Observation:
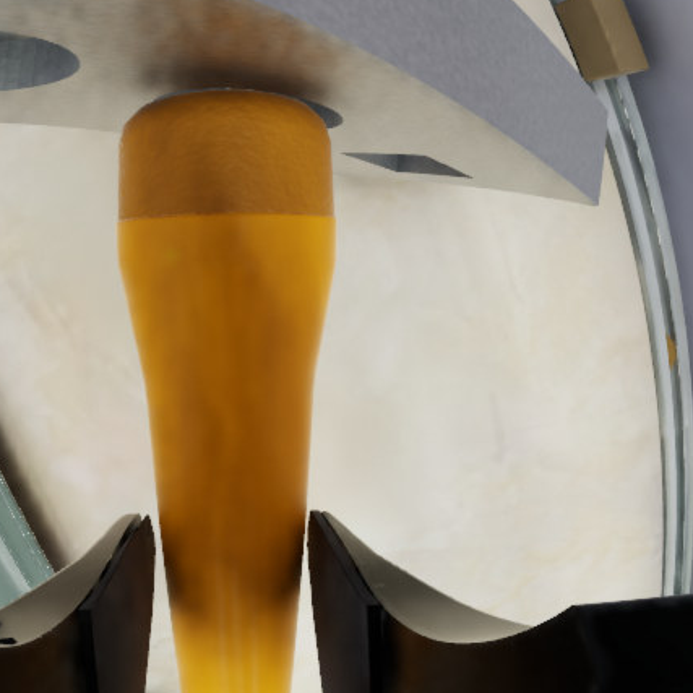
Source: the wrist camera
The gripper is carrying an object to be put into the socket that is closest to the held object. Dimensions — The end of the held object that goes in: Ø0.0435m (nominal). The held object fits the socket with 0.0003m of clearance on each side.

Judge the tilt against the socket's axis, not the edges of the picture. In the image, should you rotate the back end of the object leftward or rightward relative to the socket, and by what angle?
Leftward, 6.3°
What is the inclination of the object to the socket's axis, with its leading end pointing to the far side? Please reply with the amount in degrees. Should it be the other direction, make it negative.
0.0
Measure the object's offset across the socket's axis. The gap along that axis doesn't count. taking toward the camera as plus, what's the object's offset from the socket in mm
+16.0 mm
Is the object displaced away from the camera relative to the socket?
No
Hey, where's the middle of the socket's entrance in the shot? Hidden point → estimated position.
(247,111)
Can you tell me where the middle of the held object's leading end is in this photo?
(223,98)
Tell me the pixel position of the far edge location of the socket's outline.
(244,128)
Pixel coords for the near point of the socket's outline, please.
(252,89)
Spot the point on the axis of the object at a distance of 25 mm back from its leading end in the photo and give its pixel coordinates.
(226,211)
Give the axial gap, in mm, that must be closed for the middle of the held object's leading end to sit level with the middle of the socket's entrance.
1.1 mm
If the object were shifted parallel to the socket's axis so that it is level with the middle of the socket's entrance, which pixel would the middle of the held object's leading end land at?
(223,94)
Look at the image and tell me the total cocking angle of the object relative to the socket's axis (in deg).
6.3
